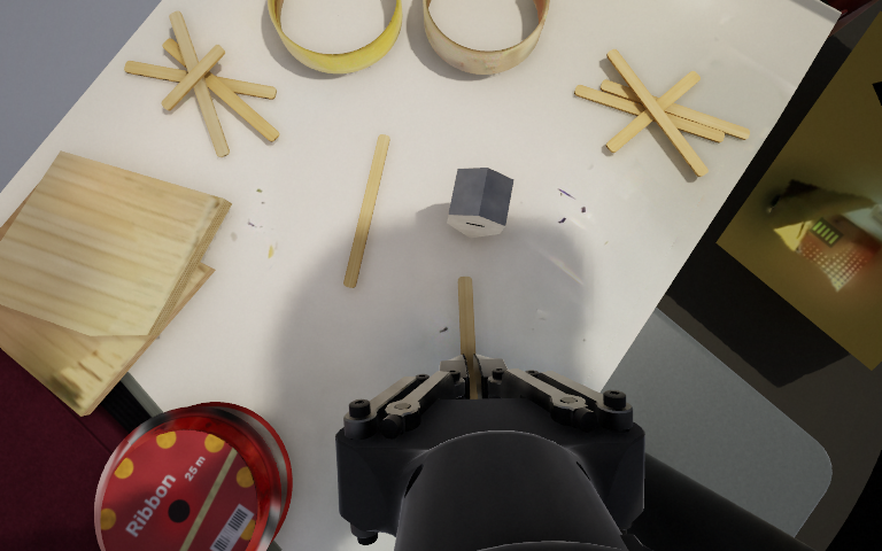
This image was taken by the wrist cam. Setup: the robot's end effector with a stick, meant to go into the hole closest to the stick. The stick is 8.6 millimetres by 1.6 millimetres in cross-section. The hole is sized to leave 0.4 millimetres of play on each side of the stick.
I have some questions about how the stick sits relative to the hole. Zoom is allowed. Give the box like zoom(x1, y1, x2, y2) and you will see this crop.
zoom(400, 170, 540, 310)
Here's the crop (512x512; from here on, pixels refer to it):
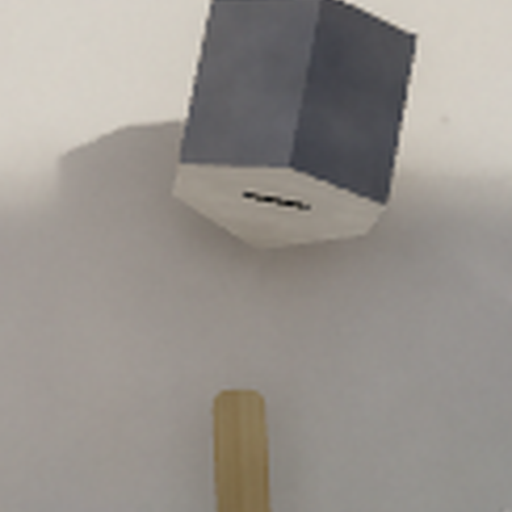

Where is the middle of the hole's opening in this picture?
(276, 200)

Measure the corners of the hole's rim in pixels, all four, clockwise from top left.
(249, 193), (304, 204), (302, 208), (248, 197)

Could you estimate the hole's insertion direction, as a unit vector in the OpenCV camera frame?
[0.20, -0.97, 0.14]

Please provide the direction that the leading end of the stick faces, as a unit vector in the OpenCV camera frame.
[-0.04, -0.99, 0.17]

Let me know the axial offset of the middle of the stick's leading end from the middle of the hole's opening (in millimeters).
33.2 mm

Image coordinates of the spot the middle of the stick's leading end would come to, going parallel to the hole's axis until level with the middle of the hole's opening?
(275, 196)

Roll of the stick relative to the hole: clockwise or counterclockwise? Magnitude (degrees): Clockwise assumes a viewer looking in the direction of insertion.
Hard to tell from this view: probably between 4° clockwise and 33° counterclockwise. I'd look again from closer, or from another side.

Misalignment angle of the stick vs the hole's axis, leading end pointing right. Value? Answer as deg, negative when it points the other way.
-13

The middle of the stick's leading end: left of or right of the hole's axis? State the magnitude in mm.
left, 0.2 mm

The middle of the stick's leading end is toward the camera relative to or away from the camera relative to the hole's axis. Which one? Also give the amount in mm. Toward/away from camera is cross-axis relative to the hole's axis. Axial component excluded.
Unclear from this view: somewhere between 12.0 mm toward and 1.0 mm toward. I'd look again from closer, or from another side.
